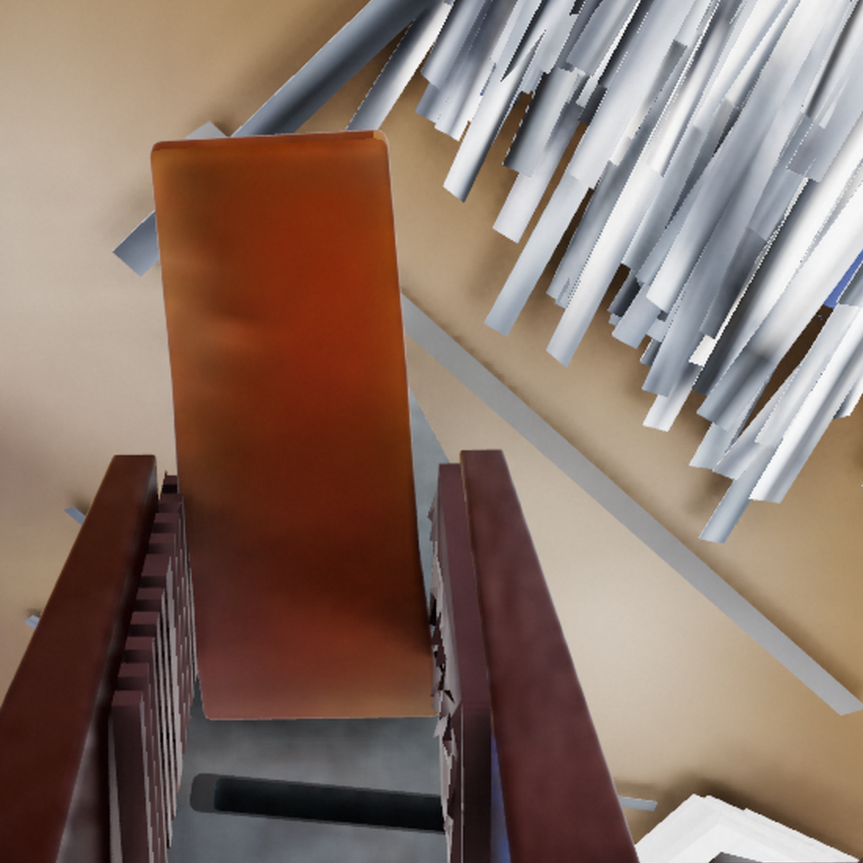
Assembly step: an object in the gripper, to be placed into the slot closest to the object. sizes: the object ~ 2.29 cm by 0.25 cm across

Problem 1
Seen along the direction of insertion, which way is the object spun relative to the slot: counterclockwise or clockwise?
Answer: It's spun counterclockwise.
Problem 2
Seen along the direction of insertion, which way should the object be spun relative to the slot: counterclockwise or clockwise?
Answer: It should be spun clockwise.
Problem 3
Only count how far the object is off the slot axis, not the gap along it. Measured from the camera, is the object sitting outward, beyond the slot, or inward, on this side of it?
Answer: Outward
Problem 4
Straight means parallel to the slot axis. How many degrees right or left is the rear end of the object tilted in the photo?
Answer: 7° left.
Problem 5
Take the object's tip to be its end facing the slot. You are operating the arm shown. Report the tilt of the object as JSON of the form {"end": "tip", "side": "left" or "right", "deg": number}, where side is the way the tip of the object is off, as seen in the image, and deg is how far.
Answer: {"end": "tip", "side": "right", "deg": 7}
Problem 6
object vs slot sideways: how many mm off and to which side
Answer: 2.5 mm, left
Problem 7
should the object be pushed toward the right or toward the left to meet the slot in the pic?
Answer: toward the right
